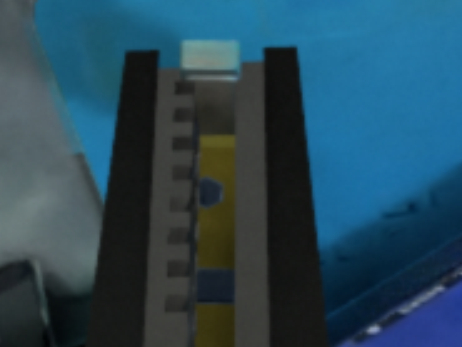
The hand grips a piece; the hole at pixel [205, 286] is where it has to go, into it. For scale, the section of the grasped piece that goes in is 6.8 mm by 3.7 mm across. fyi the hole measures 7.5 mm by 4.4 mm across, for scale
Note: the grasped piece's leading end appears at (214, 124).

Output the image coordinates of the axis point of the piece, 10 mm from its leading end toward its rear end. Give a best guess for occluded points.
(216, 69)
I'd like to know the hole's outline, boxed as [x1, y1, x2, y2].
[174, 269, 236, 302]
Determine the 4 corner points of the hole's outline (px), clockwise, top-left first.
(174, 269), (236, 270), (236, 302), (174, 301)
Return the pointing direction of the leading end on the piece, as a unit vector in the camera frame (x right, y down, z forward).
[0.00, 0.57, 0.82]
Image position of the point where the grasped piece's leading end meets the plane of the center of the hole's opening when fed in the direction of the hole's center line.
(209, 226)
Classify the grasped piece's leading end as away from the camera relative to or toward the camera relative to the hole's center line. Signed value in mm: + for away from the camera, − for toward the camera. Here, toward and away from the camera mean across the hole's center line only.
8.4
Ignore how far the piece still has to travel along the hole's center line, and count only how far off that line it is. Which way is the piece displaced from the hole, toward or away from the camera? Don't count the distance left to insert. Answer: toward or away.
away
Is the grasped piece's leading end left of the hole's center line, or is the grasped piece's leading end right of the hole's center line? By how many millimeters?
0.0 mm
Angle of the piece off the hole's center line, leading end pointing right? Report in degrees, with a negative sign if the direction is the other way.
1
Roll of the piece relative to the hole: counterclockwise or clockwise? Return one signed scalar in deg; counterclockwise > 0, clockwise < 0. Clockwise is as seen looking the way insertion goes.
0
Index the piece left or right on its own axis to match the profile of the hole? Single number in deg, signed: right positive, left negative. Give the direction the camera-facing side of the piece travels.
0
